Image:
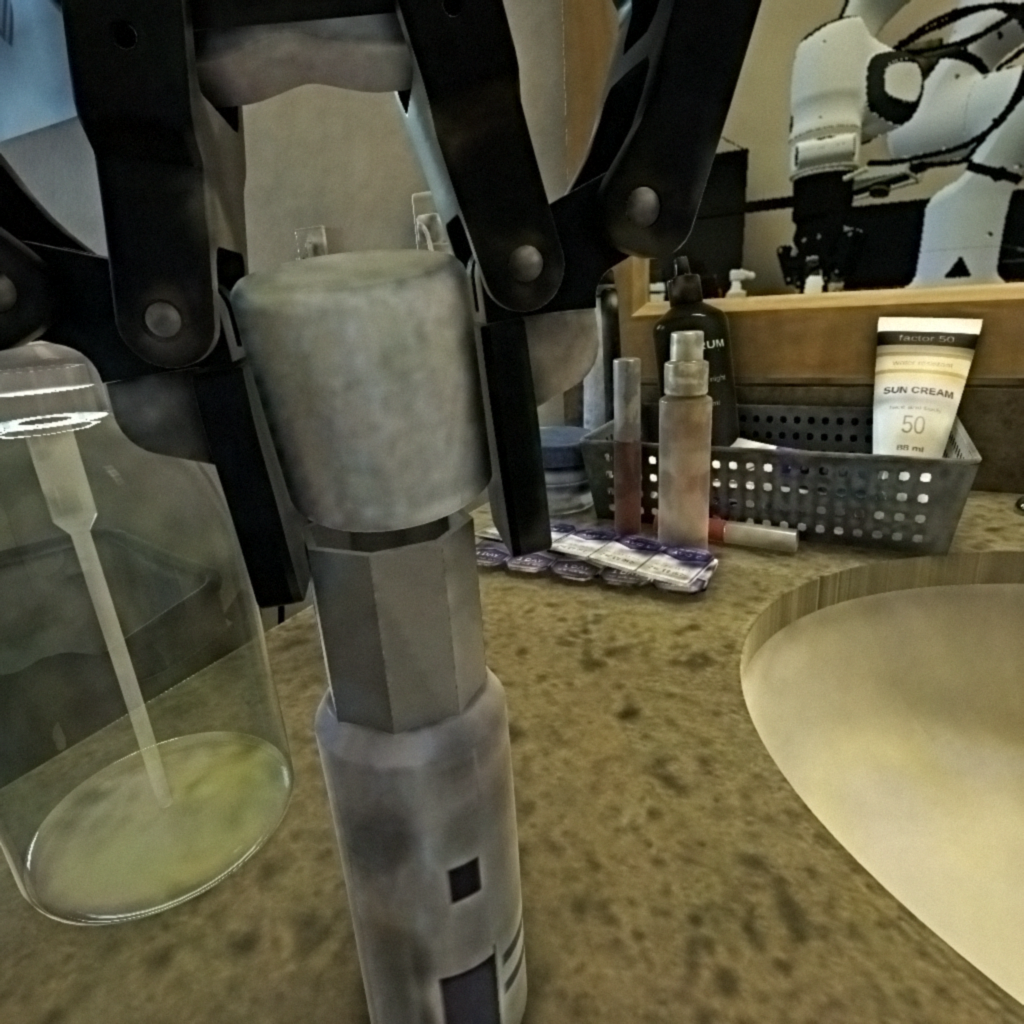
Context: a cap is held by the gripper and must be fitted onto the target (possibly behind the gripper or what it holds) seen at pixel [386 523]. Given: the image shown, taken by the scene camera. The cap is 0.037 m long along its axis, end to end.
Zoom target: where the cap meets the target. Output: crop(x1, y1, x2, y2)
crop(140, 160, 620, 640)
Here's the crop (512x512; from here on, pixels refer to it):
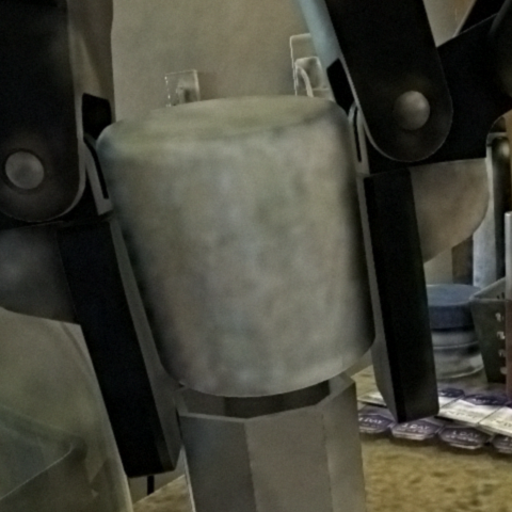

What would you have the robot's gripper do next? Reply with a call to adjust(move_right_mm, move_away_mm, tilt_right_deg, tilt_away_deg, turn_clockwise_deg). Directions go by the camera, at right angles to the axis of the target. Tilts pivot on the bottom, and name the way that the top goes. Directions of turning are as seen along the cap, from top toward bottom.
adjust(-2.3, -3.1, 4, 12, 0)
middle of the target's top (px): (263, 387)
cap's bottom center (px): (272, 345)
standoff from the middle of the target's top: 6 mm
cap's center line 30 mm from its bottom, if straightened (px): (248, 155)
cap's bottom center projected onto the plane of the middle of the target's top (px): (276, 379)
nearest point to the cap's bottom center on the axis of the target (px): (258, 352)
